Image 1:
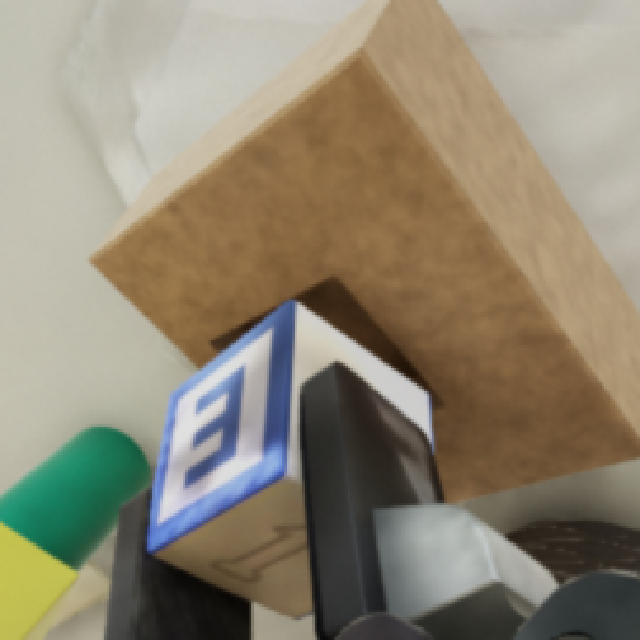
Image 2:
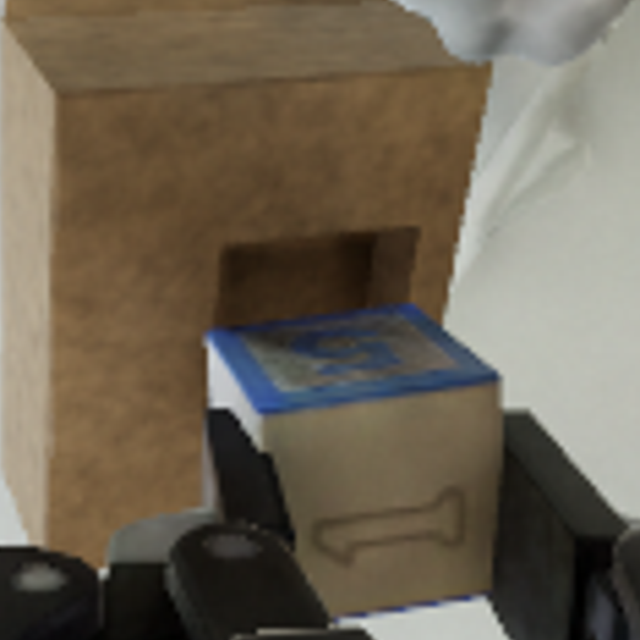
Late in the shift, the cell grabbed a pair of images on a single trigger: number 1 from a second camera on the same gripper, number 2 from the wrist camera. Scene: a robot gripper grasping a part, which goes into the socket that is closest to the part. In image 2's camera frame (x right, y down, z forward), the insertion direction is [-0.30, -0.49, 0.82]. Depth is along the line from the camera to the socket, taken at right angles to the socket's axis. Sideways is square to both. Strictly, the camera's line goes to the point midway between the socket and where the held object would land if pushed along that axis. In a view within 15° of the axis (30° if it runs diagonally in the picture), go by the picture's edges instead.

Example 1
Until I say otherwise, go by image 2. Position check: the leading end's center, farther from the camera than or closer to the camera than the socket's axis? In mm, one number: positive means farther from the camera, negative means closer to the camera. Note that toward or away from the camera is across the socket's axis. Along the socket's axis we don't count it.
+2

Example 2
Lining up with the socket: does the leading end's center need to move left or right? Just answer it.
Right

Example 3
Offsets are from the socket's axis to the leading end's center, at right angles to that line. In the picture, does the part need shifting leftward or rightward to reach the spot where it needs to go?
It needs shifting rightward.

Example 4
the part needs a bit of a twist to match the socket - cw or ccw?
cw

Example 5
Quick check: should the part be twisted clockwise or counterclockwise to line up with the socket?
clockwise

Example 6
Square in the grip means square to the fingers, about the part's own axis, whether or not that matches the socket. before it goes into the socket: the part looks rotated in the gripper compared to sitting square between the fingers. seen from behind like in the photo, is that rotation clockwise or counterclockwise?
counterclockwise

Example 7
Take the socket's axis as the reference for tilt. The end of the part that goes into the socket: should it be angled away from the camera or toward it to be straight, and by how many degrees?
Toward the camera, 16°

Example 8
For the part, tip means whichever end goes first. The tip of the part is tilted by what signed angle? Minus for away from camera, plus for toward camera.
-16°
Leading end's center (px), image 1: (298, 393)
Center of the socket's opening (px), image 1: (324, 373)
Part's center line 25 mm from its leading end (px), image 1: (291, 528)
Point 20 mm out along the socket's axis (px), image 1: (288, 456)
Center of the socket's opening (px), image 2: (310, 330)
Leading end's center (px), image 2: (314, 414)
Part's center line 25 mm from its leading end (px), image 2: (372, 489)
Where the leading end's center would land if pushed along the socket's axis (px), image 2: (279, 368)
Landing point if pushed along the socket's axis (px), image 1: (321, 341)

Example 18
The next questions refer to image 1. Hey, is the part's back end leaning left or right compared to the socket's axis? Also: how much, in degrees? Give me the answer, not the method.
Right, 16 deg

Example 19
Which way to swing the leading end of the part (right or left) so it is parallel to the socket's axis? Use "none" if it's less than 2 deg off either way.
Right
